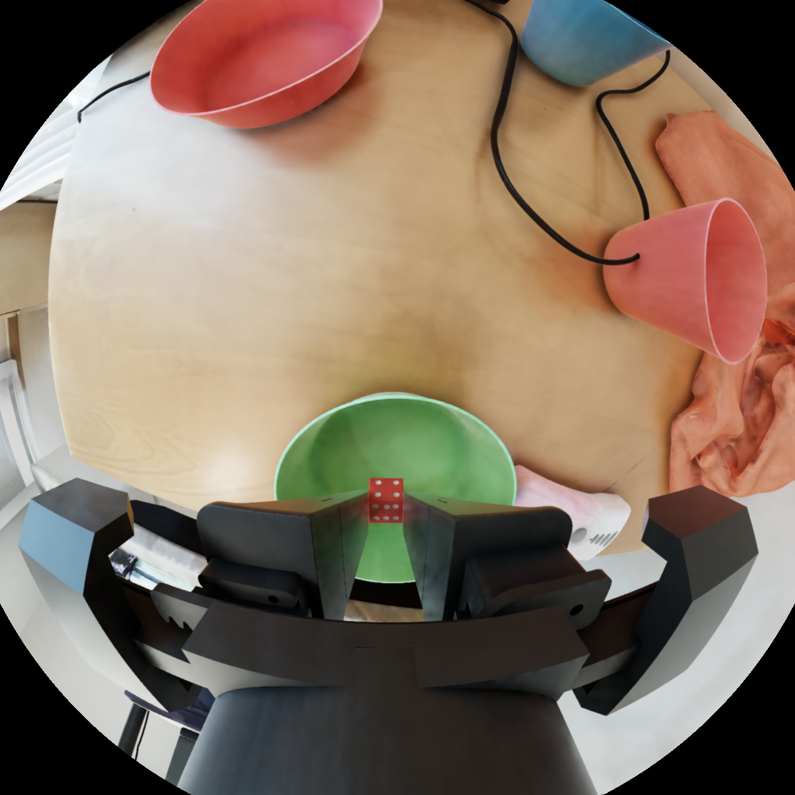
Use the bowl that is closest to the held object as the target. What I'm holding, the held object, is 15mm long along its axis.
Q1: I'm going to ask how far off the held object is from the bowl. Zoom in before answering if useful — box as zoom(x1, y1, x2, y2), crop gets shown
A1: zoom(110, 200, 570, 660)
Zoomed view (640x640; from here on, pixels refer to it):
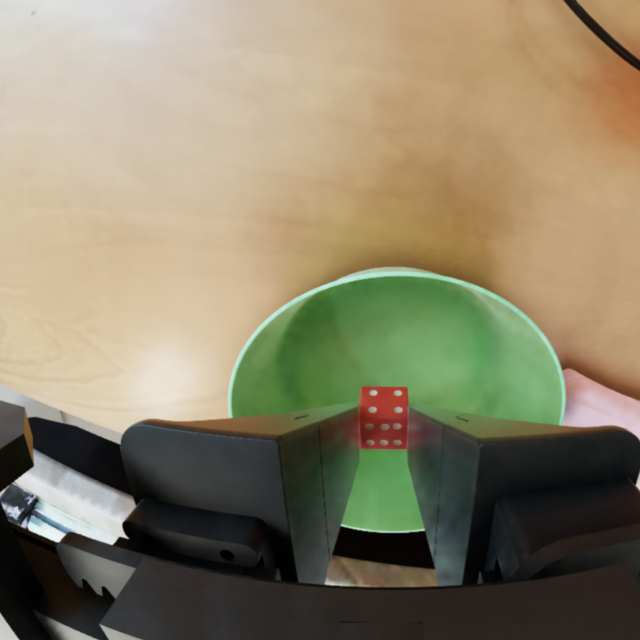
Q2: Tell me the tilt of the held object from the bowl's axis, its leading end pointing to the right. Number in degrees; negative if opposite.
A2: 1
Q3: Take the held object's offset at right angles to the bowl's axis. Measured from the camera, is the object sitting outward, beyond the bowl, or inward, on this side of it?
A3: Inward
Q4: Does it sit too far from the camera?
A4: No.
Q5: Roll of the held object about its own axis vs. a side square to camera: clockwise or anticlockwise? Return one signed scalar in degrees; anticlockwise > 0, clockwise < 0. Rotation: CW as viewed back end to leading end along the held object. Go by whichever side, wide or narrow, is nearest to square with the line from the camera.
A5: 1
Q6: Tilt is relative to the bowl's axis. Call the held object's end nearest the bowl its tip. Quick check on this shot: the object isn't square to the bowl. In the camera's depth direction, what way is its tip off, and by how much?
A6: Toward the camera, 6°
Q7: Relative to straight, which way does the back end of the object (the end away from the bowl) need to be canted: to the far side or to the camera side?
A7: Camera side
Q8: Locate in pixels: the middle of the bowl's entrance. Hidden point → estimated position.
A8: (398, 433)
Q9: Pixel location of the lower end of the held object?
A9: (384, 401)
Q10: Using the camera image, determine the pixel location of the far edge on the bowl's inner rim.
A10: (400, 530)
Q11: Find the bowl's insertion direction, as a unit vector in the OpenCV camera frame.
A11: [-0.03, -0.35, 0.93]
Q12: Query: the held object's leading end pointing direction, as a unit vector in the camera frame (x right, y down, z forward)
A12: [-0.02, -0.44, 0.90]
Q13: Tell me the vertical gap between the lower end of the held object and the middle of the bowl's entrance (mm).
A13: 1.7 mm
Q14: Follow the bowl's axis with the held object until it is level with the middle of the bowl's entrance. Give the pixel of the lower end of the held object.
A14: (384, 398)
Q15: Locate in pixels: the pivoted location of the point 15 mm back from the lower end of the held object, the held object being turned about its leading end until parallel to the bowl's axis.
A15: (384, 432)
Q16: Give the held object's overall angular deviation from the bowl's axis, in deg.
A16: 6°
